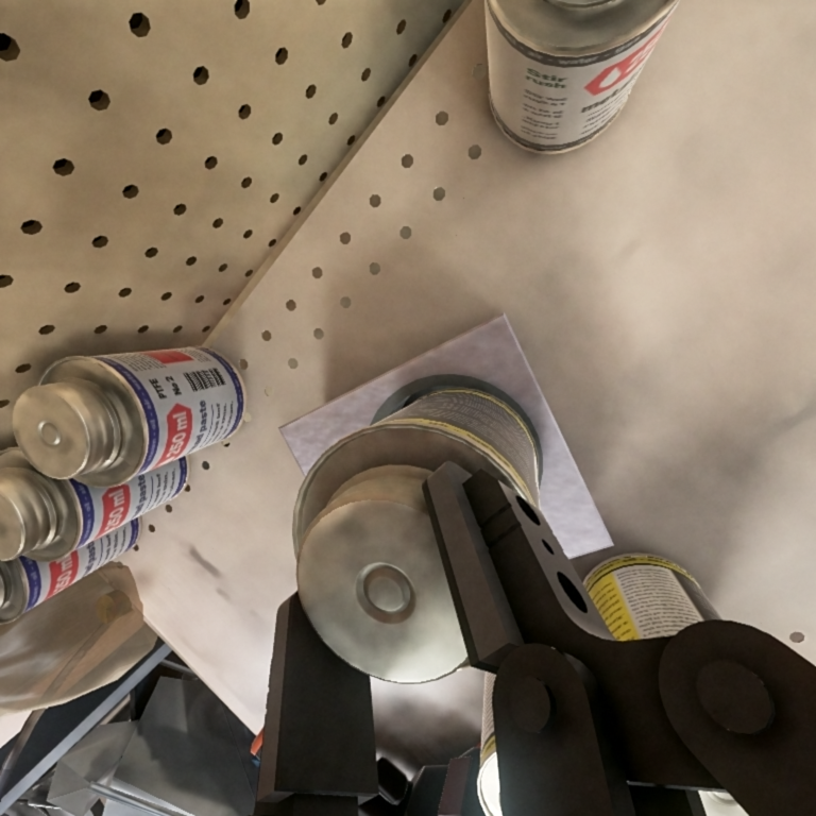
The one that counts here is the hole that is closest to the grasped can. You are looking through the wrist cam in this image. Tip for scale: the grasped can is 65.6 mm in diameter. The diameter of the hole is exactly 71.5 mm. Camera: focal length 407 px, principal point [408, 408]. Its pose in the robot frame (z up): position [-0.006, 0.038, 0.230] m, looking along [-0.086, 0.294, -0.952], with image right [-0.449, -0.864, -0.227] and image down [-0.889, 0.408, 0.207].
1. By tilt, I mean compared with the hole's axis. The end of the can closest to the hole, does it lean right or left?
It leans right.
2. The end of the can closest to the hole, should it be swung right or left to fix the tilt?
It should be swung left.
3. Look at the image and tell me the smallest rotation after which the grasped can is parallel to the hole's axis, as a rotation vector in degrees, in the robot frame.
[1, -4, 0]
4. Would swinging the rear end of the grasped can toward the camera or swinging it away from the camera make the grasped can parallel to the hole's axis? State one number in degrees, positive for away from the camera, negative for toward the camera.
2.0
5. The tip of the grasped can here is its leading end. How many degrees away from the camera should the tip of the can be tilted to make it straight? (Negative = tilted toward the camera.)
-2.0°
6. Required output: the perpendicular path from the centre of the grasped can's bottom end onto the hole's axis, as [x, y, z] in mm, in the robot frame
[-0.7, 6.4, 0.0]
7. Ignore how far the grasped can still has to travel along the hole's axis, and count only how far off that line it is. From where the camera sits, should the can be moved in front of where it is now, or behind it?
behind
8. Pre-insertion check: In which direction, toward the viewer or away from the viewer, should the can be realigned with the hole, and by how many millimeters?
Away from the viewer, 5.0 mm
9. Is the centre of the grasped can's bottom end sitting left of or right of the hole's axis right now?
Right
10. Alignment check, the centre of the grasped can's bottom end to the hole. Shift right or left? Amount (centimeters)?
0.41 cm left
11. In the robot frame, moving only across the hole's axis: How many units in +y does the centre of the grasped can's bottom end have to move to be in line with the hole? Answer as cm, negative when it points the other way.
0.64
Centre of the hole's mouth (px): [449, 463]
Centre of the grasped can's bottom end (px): [459, 462]
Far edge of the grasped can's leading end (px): [435, 527]
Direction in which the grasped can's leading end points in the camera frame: [0.28, -0.15, 0.95]
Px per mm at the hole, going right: 2.2
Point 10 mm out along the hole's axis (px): [446, 470]
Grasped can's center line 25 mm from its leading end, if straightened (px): [452, 484]
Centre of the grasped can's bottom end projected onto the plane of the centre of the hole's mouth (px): [461, 456]
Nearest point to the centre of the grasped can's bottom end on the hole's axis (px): [446, 469]
